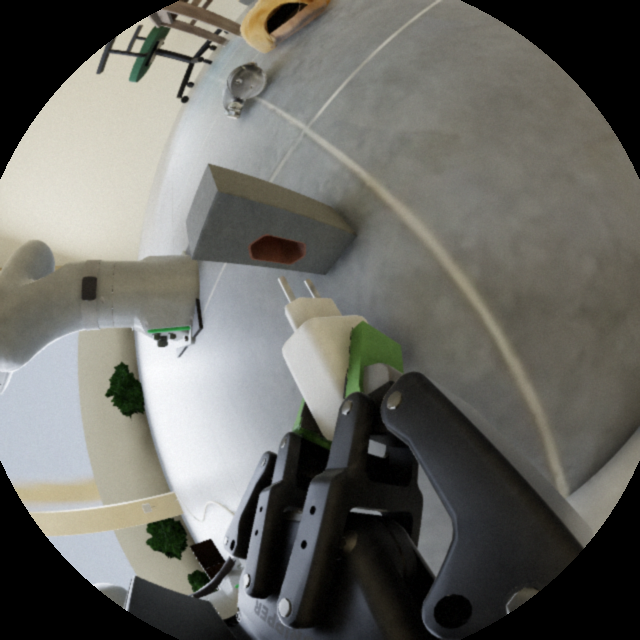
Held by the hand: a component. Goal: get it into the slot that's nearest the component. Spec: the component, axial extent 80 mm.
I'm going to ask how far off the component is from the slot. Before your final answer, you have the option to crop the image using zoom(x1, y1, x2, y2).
zoom(210, 240, 450, 480)
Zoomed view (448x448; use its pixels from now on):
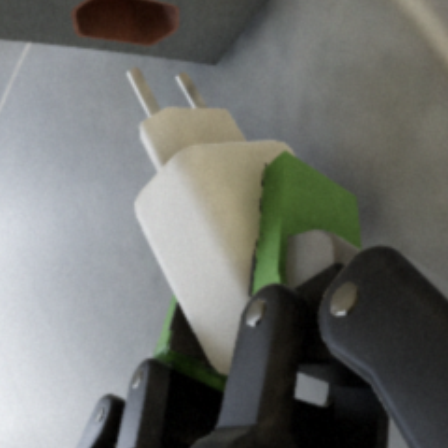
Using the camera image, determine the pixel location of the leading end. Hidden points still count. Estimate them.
x=158, y=74
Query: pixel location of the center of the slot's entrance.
x=129, y=20
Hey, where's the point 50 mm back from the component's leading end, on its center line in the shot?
x=244, y=227
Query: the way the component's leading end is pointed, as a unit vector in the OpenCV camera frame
[-0.46, -0.81, 0.37]
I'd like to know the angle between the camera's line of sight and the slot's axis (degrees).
47 deg
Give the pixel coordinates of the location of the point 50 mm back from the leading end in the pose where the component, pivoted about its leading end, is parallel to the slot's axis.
x=245, y=225
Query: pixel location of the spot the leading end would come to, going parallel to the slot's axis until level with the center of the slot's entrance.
x=143, y=47
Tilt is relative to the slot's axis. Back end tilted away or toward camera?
away
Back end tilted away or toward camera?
away
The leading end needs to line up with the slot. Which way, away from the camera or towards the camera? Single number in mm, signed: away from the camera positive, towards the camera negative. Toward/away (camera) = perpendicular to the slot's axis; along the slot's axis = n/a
-13.6
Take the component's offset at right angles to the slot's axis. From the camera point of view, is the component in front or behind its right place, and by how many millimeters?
Behind, 13.6 mm
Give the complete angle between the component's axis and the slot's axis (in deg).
3 deg
